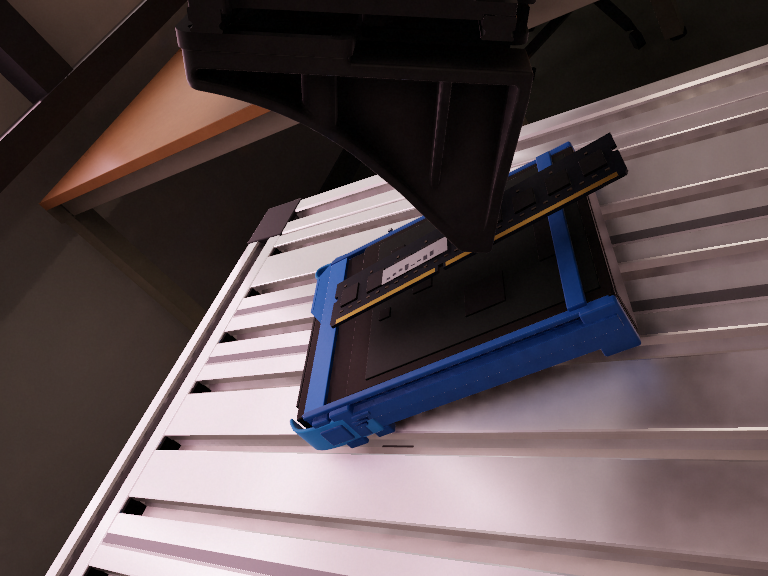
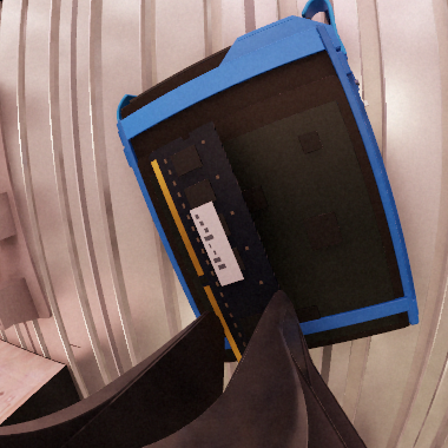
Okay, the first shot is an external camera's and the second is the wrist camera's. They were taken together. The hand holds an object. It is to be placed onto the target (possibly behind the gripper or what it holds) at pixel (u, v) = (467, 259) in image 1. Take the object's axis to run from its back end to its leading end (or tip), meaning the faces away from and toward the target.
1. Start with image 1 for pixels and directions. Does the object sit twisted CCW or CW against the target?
It sits twisted 2° CCW.

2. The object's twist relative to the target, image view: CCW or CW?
CCW

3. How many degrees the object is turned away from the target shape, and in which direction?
2° counterclockwise

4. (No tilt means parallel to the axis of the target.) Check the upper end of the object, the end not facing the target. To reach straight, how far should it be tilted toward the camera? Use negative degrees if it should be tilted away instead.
3°

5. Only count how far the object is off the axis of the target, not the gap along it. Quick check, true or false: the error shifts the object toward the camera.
True

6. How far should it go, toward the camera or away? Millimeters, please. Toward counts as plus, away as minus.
-15.0 mm

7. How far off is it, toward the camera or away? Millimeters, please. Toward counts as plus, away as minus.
+15.0 mm

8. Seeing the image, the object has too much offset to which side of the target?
The right

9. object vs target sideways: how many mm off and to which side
4.0 mm, right

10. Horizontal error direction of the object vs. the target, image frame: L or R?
R
